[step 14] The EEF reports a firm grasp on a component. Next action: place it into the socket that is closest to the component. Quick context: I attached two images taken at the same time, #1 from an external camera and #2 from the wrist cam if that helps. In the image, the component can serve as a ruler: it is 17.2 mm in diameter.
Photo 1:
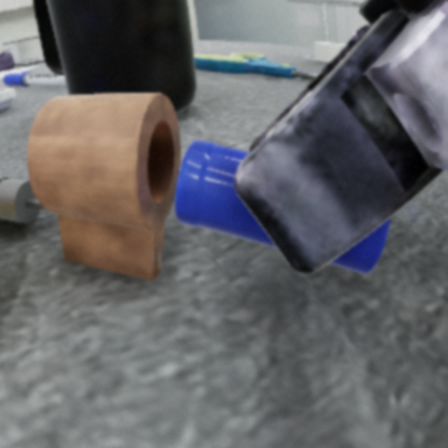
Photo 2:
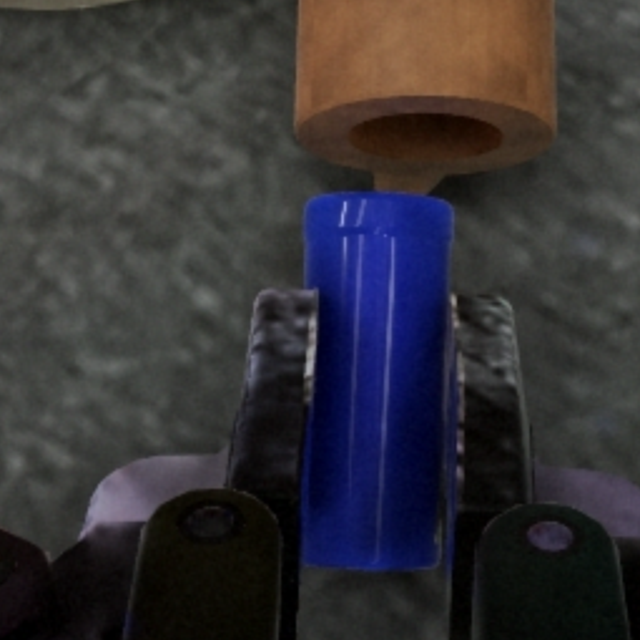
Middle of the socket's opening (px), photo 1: (162, 161)
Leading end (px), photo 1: (186, 180)
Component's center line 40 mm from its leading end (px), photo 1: (374, 233)
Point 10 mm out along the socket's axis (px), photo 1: (206, 165)
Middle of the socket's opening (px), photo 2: (425, 138)
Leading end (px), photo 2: (379, 201)
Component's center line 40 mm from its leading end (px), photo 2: (369, 562)
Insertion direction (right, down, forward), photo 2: [0.00, -0.95, 0.32]
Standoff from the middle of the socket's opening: 7 mm
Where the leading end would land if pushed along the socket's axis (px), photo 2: (380, 143)
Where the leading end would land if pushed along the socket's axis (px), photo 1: (154, 177)
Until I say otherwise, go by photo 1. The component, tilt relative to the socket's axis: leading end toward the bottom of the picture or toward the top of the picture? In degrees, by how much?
Up, 7 deg
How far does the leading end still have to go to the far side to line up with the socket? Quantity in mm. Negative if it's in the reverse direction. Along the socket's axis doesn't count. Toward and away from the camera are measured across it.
4
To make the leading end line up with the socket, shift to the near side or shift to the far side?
Far side
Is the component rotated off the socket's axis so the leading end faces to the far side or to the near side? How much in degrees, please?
Near side, 1 deg
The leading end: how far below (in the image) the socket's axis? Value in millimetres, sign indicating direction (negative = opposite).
4
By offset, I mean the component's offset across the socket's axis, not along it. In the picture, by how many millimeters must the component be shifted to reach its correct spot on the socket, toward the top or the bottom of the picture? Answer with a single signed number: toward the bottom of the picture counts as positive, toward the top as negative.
-4 mm
